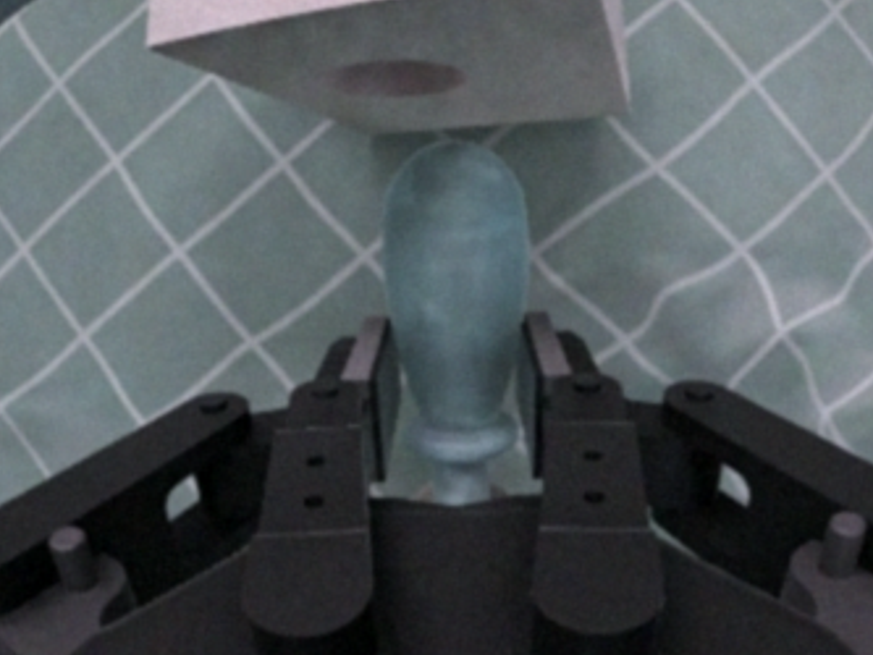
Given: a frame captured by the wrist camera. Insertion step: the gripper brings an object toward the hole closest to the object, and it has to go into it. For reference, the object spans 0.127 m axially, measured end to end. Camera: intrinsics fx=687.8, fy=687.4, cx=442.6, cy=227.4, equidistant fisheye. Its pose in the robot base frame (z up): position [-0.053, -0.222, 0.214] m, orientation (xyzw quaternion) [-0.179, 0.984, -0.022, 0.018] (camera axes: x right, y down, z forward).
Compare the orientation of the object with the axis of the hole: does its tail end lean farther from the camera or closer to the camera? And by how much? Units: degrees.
7 degrees farther
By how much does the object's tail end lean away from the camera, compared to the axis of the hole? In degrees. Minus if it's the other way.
7
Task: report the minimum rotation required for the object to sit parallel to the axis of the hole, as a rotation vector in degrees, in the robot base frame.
[6, 2, 0]
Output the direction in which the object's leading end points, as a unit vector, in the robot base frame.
[0.37, -0.92, 0.11]
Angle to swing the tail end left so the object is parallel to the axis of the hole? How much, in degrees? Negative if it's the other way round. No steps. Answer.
1
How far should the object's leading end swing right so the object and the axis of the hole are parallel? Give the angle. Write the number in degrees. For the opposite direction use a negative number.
1
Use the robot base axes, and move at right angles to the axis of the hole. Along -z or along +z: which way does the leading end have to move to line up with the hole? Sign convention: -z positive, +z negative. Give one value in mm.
2.1
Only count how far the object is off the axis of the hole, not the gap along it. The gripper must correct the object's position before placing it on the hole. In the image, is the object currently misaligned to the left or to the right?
To the right
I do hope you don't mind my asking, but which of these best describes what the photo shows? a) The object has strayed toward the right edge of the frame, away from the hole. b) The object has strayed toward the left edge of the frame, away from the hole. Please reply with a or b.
a
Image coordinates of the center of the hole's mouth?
(395, 80)
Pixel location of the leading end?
(452, 139)
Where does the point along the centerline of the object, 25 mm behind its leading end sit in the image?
(455, 255)
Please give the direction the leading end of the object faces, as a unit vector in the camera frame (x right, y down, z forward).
[-0.03, -1.00, -0.06]
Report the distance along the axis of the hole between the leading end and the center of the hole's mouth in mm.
14.3 mm
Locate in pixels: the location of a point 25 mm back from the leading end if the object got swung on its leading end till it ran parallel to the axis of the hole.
(455, 256)
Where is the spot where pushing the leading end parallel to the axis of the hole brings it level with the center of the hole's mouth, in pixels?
(451, 75)
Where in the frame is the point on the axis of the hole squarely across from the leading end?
(396, 143)
